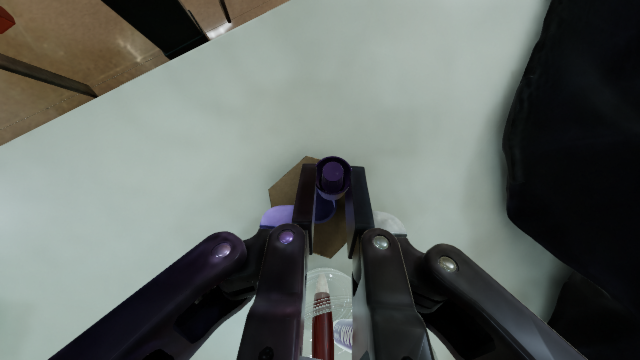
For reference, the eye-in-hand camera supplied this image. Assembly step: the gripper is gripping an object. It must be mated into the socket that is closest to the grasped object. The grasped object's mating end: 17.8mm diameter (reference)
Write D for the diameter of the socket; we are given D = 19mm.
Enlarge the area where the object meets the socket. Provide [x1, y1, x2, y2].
[270, 120, 400, 250]
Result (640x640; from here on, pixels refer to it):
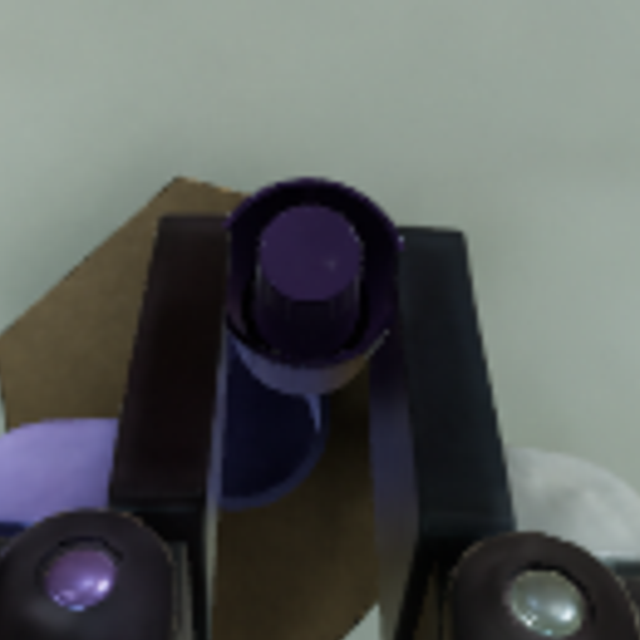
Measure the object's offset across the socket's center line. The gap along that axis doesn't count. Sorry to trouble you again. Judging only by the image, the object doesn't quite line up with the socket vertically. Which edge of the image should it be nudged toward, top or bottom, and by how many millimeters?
Bottom, 9 mm
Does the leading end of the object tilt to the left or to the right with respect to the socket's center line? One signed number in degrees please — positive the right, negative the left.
0
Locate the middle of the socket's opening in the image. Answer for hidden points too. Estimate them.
(234,412)
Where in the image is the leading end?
(304,328)
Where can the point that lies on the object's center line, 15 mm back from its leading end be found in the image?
(306,293)
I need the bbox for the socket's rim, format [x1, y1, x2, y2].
[150, 330, 318, 497]
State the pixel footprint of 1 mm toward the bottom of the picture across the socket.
8.8
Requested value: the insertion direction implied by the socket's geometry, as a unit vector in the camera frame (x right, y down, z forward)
[0.04, 0.26, 0.97]
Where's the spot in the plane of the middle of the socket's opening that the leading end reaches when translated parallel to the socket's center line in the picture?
(304,331)
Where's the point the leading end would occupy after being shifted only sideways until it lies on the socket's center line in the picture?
(233,410)
